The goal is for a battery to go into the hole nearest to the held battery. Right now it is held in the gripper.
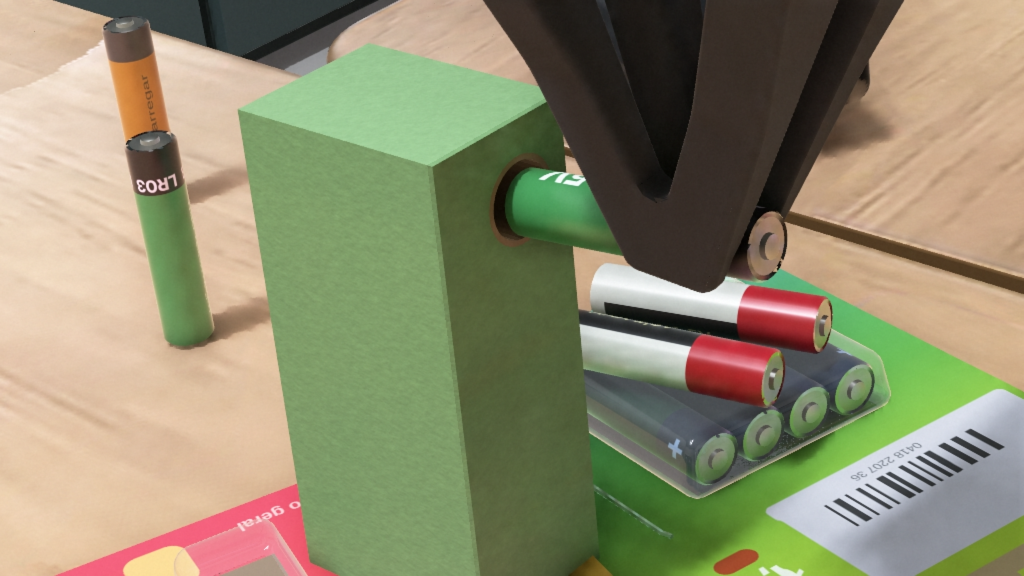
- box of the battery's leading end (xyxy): [502, 166, 547, 235]
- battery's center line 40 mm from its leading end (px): [747, 242]
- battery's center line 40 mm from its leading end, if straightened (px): [747, 267]
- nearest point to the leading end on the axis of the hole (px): [523, 200]
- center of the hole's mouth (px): [521, 199]
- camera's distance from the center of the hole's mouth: 34.2 cm
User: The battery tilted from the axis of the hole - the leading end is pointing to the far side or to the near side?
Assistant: far side
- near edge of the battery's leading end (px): [503, 195]
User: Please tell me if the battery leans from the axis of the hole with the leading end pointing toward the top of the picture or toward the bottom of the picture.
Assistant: down
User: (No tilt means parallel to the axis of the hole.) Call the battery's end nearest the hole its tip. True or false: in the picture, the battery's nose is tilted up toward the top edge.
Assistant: False
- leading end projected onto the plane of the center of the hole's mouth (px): [522, 200]
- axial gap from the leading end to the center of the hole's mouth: 0.5 mm
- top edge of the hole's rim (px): [533, 159]
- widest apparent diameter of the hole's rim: 84 px
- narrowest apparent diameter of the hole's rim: 51 px
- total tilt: 5°
